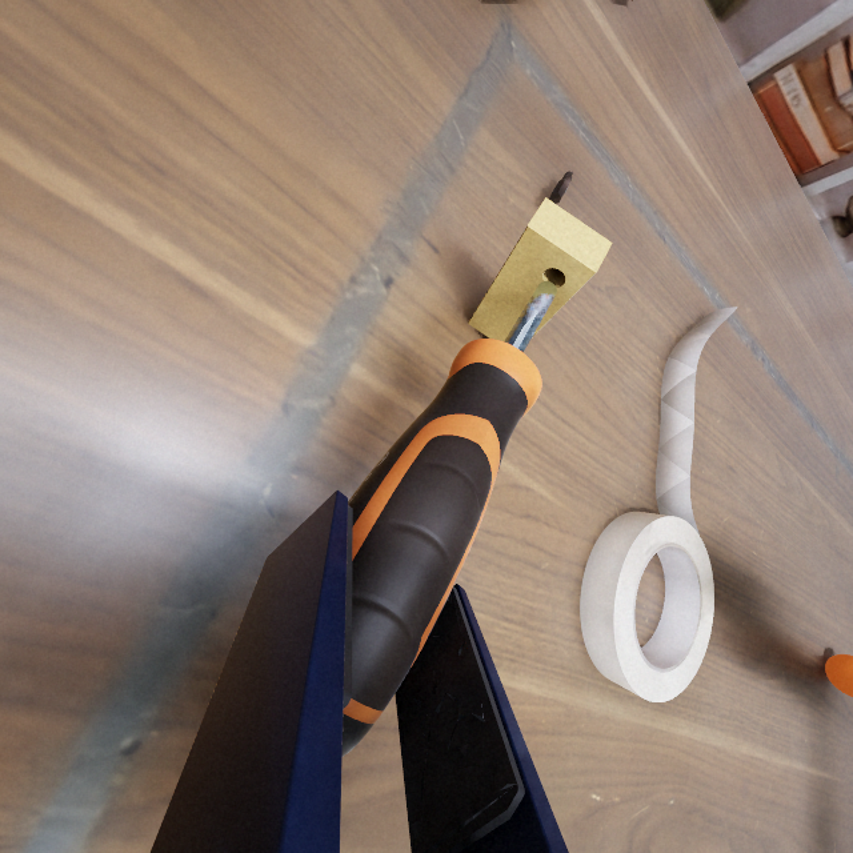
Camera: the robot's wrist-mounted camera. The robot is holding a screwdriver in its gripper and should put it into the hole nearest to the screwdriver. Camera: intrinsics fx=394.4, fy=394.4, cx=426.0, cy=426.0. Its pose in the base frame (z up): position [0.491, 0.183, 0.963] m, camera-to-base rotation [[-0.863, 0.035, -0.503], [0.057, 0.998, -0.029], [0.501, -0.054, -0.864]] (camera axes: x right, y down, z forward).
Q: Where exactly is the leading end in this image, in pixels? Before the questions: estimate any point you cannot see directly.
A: (547, 289)

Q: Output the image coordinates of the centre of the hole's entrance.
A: (553, 278)

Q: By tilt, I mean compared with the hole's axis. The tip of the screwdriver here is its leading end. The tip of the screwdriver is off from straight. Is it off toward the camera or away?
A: away

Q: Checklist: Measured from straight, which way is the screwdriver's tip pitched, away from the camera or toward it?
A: The tip is pitched 7° away from the camera.

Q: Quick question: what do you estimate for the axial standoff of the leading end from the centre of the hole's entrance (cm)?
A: 0.5

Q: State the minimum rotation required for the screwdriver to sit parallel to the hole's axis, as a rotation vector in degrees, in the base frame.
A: [-4, 4, 3]

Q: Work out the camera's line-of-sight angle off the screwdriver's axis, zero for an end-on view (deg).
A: 39

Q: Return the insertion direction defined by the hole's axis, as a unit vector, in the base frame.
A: [-0.63, -0.78, 0.00]

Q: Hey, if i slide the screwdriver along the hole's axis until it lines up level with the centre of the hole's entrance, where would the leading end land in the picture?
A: (552, 281)

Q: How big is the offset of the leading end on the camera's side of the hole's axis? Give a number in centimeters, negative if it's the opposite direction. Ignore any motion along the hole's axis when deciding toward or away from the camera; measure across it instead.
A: -0.2

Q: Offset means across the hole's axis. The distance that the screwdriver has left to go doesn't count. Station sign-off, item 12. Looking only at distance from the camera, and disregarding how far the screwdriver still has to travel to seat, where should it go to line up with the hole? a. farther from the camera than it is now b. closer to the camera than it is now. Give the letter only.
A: b

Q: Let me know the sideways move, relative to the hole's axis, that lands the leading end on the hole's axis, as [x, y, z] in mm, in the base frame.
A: [0.8, -0.6, 1.7]
